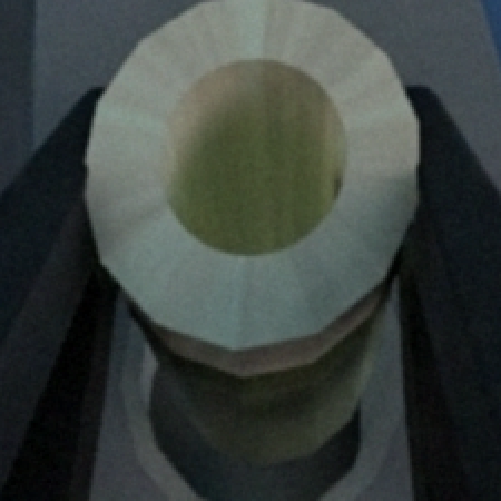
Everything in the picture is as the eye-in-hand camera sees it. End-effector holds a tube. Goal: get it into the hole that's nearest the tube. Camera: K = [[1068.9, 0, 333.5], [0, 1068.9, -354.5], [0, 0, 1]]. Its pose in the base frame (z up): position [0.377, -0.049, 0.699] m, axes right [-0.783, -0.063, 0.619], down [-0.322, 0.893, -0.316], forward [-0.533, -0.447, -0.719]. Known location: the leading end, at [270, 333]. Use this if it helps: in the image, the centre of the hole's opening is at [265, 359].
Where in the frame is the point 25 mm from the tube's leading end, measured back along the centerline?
[265, 280]

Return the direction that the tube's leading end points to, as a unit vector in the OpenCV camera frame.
[-0.02, 0.69, 0.72]

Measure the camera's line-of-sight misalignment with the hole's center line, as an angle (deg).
13.8

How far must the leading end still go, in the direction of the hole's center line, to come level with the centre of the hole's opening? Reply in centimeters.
Can't tell exactly when looking along the axis: roughly 0.00 to 1.70 cm. A look from the side would settle it.

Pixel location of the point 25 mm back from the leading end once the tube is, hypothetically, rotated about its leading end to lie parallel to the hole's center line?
[284, 264]

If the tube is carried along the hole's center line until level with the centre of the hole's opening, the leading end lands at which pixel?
[266, 356]

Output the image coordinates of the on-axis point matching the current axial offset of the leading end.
[270, 337]

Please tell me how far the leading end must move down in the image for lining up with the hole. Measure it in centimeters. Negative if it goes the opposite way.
0.04

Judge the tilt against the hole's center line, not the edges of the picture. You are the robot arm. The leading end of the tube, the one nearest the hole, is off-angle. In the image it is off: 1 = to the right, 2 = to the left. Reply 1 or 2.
1

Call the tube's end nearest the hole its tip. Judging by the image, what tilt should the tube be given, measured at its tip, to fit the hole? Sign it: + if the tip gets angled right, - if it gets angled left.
-4.6°

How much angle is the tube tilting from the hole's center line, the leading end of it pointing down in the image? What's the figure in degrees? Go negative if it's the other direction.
-3.5

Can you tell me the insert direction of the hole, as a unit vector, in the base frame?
[-0.52, 0.36, -0.78]

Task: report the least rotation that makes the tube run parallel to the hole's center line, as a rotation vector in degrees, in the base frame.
[2, -4, -3]
